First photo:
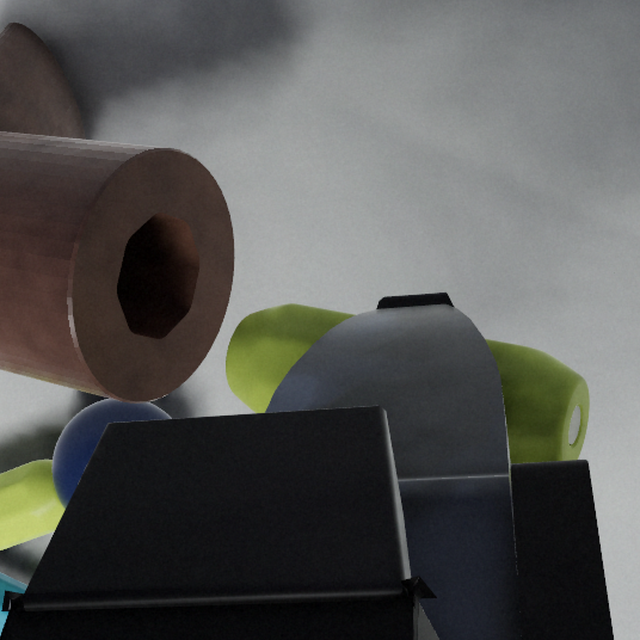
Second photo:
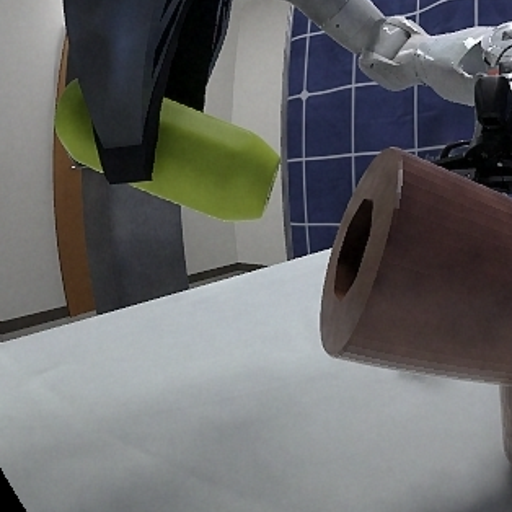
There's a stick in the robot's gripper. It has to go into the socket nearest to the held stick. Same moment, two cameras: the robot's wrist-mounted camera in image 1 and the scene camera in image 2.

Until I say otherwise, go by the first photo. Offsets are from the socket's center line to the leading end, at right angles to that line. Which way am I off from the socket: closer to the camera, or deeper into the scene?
Deeper into the scene.
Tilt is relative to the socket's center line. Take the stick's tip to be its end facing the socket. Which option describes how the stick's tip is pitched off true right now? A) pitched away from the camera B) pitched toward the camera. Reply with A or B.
B
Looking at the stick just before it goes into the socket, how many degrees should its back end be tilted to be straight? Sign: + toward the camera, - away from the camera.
+3.7°
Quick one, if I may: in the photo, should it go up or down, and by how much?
Up, 9.6 mm
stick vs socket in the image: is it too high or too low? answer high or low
low
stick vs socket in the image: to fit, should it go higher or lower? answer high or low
high
